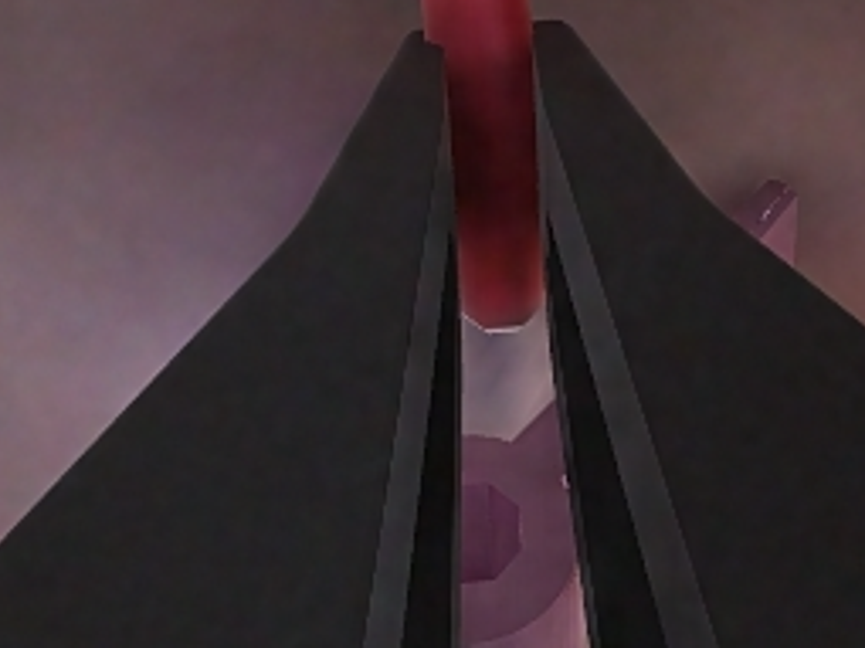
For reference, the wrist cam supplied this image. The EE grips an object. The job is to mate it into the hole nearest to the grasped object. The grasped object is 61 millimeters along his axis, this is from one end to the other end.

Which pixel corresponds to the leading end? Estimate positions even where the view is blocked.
x=502, y=316
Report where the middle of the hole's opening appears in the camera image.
x=469, y=531
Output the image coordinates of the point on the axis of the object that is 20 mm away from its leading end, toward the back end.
x=491, y=141
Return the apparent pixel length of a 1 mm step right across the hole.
10.1
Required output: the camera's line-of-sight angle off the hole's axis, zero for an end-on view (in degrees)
36.4
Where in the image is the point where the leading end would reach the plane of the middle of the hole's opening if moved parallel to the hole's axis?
x=513, y=559
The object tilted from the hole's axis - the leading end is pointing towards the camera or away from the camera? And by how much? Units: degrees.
2.2° away
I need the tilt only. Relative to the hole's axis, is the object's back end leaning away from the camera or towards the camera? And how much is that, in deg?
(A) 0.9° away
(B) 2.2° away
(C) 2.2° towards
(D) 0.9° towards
C
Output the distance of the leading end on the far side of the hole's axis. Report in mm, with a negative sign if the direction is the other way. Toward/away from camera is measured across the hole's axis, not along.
-3.1
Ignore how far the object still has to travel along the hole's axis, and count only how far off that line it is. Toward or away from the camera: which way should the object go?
Away from the camera
